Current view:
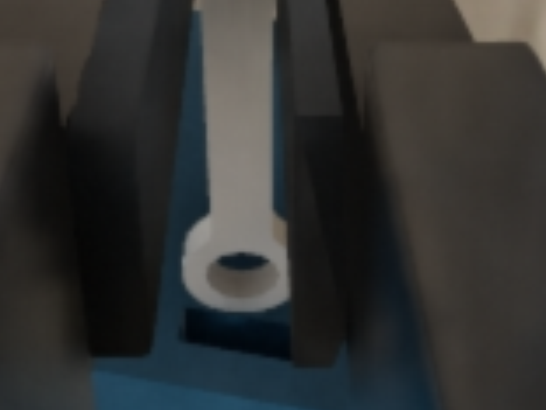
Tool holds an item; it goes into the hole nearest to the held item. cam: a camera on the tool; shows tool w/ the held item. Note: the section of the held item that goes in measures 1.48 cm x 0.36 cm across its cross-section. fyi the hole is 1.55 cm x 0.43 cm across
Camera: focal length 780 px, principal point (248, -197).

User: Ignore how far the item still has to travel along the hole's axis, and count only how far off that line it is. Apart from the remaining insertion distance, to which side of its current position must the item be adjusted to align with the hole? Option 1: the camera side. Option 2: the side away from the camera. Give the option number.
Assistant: 1

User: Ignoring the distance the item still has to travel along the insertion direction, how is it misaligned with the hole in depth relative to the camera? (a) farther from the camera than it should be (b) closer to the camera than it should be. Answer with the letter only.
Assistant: a

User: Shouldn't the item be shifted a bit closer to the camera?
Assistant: Yes

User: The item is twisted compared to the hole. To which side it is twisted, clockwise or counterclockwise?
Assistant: Counterclockwise

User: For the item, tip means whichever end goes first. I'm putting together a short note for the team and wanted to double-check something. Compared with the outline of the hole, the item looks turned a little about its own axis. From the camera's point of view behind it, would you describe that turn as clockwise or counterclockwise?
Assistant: Counterclockwise
